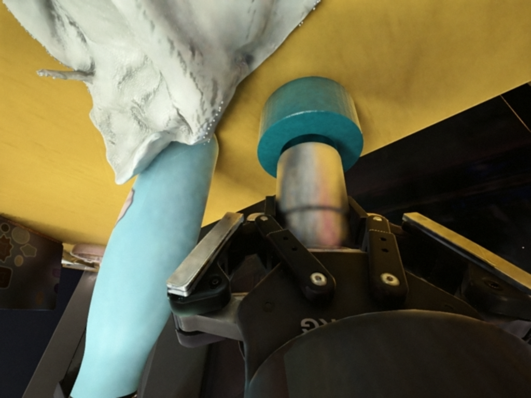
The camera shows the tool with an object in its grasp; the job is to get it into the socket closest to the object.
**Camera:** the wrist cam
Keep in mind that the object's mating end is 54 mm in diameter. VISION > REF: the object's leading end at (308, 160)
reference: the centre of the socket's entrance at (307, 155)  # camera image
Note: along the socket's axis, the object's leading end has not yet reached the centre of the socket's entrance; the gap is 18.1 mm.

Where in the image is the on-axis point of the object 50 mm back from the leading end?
(310, 213)

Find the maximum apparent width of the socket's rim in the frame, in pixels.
58 px

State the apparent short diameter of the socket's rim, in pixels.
39 px

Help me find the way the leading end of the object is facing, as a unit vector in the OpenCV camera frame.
[0.05, -0.89, 0.45]

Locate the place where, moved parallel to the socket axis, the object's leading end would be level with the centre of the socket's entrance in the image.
(306, 145)

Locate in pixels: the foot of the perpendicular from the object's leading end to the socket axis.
(308, 170)

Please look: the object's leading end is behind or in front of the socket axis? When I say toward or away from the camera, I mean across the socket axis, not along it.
In front

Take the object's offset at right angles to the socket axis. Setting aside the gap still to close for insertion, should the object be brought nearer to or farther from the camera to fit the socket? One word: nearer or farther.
farther

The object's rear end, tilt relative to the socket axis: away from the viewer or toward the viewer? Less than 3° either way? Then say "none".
Away
